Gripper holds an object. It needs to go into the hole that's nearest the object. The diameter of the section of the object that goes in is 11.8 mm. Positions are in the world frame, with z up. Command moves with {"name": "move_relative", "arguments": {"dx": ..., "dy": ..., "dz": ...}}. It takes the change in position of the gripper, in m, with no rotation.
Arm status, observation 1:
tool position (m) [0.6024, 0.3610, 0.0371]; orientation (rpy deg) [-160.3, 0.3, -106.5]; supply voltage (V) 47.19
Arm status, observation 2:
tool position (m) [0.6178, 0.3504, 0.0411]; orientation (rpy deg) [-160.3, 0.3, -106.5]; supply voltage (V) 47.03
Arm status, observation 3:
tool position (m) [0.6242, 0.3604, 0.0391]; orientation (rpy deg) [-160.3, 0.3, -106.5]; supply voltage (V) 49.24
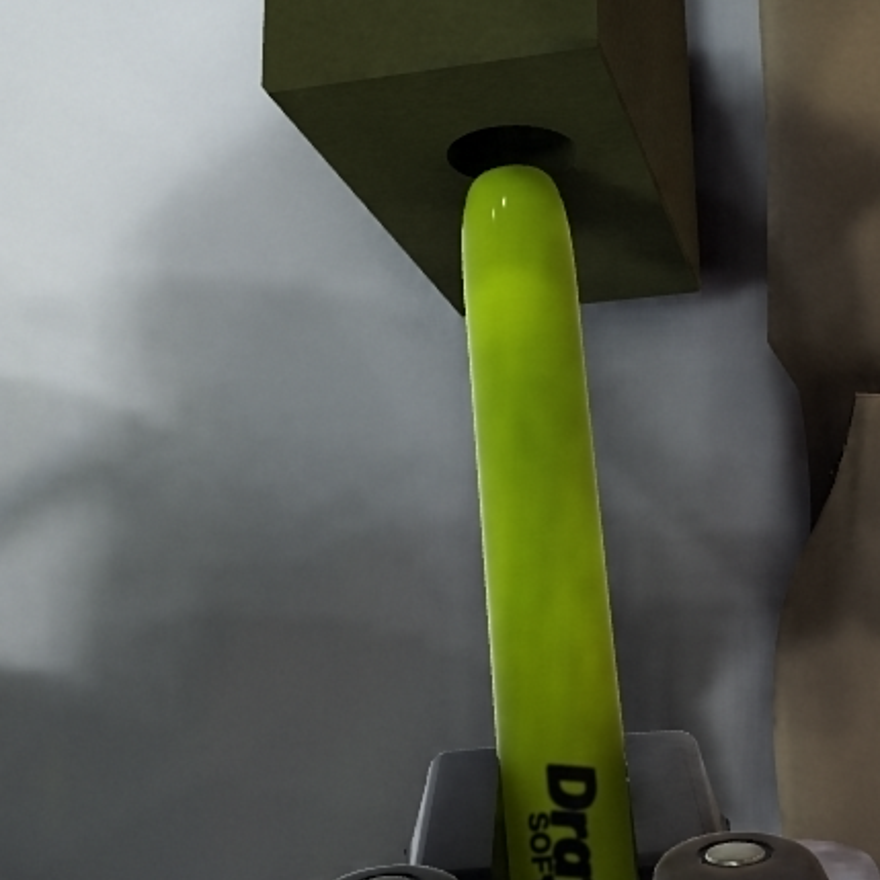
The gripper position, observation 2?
[0.6178, 0.3504, 0.0411]
